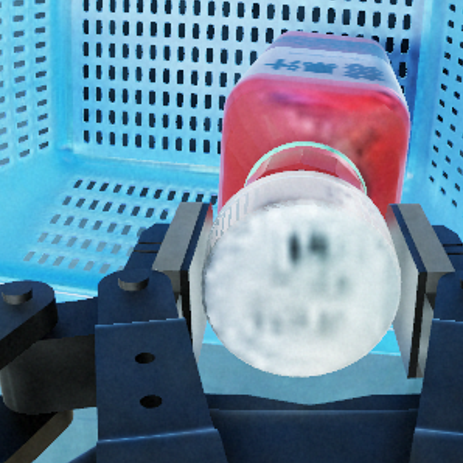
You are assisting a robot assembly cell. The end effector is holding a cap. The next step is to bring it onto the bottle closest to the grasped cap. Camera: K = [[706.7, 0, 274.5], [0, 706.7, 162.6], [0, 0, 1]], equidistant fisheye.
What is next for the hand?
Tilt the cap's rear end 5.8° to the left, pivoting on its leading end. Move the cap 1.3 mm to the left and 4.6 mm away from the viewer. Then guide it straight on.
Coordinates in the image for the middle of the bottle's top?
[299, 227]
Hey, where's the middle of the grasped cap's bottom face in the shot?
[299, 259]
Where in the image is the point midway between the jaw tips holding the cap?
[299, 254]
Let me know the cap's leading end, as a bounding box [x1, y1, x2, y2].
[206, 171, 392, 339]
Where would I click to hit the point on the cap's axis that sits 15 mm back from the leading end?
[301, 292]
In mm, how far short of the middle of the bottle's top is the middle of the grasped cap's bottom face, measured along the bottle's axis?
28.6 mm
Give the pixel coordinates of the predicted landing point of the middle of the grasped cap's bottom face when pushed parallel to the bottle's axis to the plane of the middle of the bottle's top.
[308, 212]
